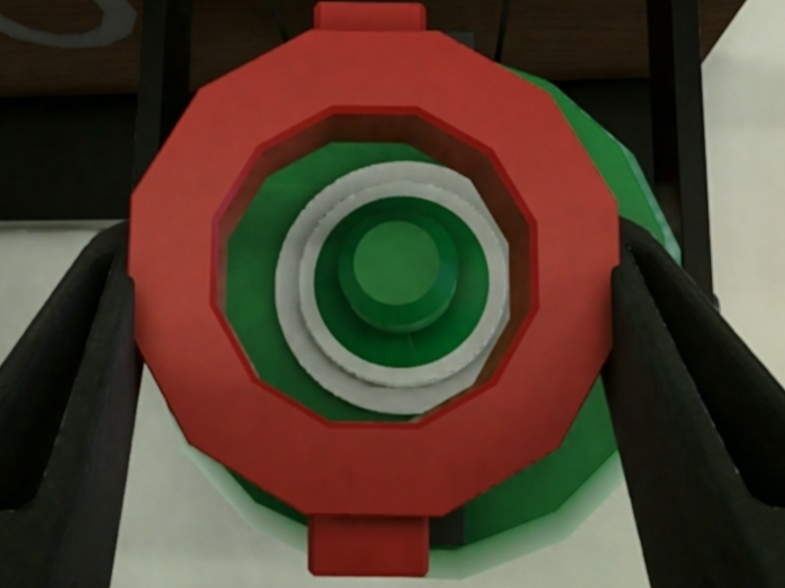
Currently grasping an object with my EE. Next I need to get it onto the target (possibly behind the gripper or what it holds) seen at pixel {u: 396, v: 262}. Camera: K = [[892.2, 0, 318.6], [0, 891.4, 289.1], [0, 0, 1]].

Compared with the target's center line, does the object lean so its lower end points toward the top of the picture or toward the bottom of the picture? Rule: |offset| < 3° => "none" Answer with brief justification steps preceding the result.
Lower end at (367, 280)
10 mm back along its center line: (372, 268)
If it were straight, that would be at (361, 266)
The difference has a component of 1.9 px toward the bottom of the picture
At about 7.54 px/mm, that's 1.9 / 7.54 = 0.3 mm
Its tail end leans asin(0.3 / 10) = 2° that way, so its lower end points toward the top of the picture
Answer: none
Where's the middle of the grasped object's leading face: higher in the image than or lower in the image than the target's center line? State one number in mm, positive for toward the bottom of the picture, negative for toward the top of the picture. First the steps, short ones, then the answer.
Lower end at (367, 280), target at (396, 262)
Gap along the axis ≈ 19.9 mm
Pushed straight on, it lands at (377, 301)
Its miss has a component of 38.9 px toward the bottom of the picture
Scale that way ≈ 6.03 px/mm
Offset = 38.9 / 6.03 = 6.5 mm
Answer: 6.5
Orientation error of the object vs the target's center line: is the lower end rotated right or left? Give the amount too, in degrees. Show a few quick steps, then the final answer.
Lower end at (367, 280)
10 mm back along its center line: (372, 268)
If it were straight, that would be at (361, 266)
The difference has a component of 10.6 px right
At about 7.68 px/mm, that's 10.6 / 7.68 = 1.4 mm
Its tail end leans asin(1.4 / 10) = 8° that way, so its lower end points left
Answer: 8° left
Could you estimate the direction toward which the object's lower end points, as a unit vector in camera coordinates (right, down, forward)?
[-0.01, 0.14, 0.99]
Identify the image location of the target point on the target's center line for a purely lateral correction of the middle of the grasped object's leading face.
(390, 234)
